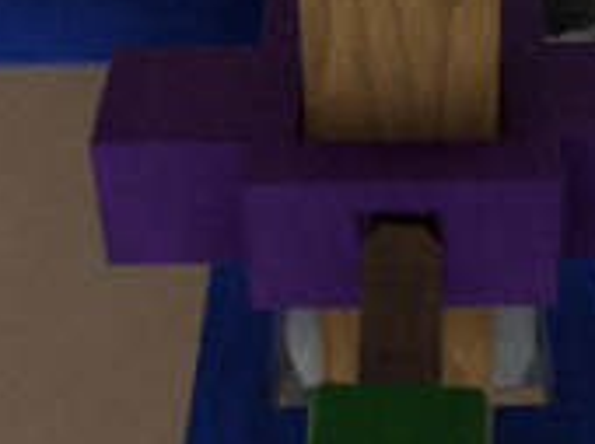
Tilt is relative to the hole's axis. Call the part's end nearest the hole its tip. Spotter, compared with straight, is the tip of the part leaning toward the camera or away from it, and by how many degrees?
Toward the camera, 3°
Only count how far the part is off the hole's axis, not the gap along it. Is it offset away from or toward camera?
Toward
